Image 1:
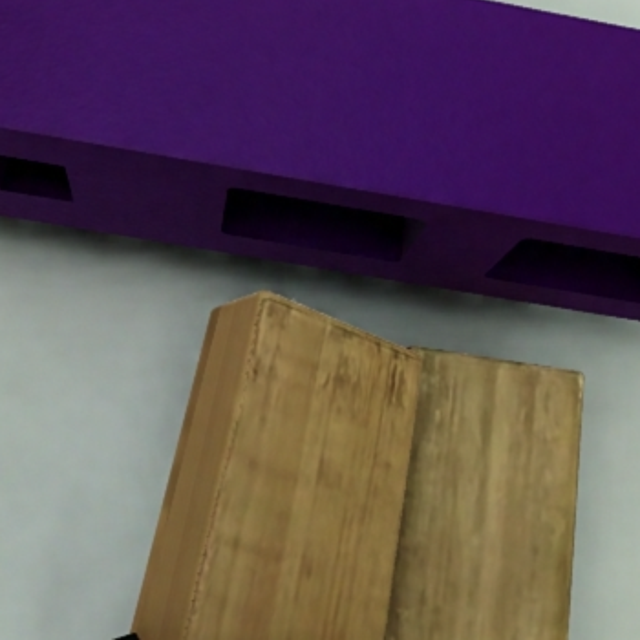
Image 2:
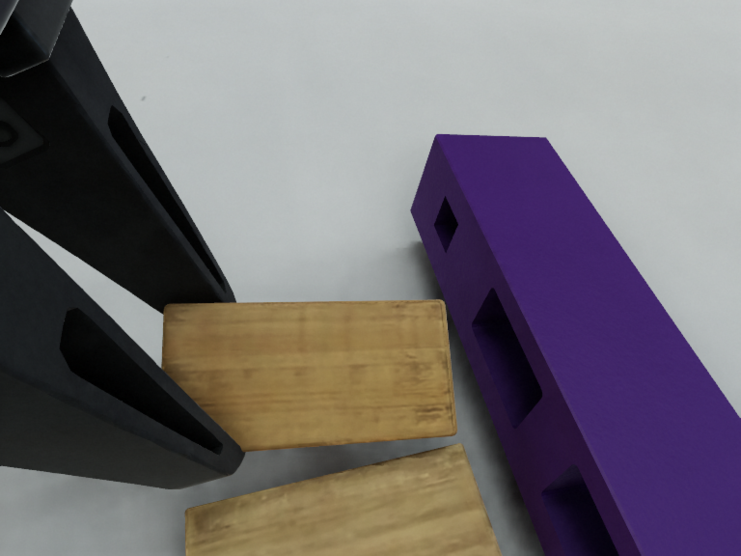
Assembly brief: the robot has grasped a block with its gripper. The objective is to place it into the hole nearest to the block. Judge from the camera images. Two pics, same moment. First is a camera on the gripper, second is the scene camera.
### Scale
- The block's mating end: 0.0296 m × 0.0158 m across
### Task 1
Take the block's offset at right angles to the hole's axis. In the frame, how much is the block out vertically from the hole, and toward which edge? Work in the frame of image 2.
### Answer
1.5 mm, toward the bottom edge

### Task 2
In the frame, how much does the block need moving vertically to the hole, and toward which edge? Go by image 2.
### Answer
1.5 mm, toward the top edge

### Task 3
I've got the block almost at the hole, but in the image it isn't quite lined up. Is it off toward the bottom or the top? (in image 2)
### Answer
bottom

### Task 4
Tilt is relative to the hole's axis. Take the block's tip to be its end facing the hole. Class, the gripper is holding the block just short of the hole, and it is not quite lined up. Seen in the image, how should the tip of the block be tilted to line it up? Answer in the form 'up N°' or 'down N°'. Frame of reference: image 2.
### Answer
up 3°

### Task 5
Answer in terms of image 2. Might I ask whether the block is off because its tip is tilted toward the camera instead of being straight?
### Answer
Yes

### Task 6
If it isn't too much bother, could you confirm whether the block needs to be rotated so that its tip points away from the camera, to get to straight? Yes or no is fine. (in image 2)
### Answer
Yes

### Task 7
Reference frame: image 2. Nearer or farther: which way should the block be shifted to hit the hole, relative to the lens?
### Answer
Farther

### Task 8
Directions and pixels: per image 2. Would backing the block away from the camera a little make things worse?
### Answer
No

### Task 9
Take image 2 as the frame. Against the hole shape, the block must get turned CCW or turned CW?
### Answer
CCW

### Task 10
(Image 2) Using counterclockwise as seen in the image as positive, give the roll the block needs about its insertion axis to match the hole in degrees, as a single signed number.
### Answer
25

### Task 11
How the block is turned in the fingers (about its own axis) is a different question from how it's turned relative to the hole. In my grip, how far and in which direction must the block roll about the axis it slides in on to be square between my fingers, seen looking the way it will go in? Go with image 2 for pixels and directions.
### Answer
25° counterclockwise

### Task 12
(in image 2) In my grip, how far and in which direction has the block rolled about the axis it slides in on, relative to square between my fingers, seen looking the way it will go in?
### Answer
25° clockwise

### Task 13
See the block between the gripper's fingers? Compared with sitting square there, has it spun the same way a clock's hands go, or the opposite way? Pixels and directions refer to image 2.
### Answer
It has spun the same way as a clock's hands, by 25°.
